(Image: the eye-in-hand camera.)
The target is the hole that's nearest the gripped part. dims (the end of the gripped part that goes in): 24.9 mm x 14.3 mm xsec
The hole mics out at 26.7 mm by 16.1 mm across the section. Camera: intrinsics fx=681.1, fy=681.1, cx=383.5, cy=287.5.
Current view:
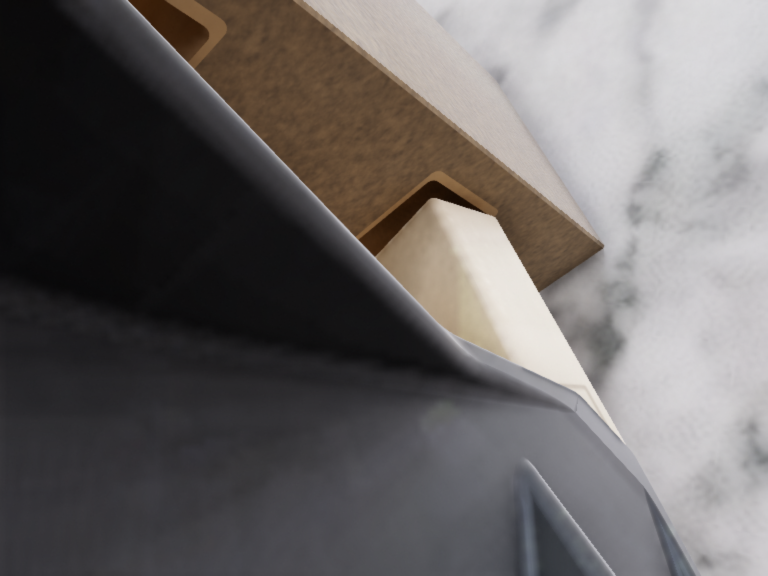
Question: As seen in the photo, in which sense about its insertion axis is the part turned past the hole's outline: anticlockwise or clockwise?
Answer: anticlockwise
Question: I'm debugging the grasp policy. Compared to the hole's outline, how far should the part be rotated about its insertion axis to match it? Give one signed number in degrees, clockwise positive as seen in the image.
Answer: 11°
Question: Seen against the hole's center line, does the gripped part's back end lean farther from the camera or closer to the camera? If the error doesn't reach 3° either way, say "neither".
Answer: neither
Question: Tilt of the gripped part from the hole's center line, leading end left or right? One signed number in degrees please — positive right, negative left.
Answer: 0
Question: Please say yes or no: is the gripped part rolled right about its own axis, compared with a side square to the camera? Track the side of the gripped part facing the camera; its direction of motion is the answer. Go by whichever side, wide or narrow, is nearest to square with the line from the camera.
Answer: no
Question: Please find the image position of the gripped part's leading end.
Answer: (410, 259)
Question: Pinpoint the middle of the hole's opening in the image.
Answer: (395, 252)
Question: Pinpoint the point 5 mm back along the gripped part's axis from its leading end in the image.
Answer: (422, 286)
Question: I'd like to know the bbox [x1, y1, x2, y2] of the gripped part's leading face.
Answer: [327, 193, 496, 313]
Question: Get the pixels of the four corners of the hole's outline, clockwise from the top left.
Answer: (298, 288), (432, 178), (489, 215), (365, 311)
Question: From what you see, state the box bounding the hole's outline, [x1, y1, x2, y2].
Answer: [298, 178, 489, 311]
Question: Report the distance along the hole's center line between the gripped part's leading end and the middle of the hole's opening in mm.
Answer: 2.3 mm
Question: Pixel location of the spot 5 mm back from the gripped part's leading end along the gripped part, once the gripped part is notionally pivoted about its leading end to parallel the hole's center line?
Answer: (422, 286)
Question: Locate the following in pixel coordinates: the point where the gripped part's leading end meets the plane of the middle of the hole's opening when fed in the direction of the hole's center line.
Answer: (405, 248)
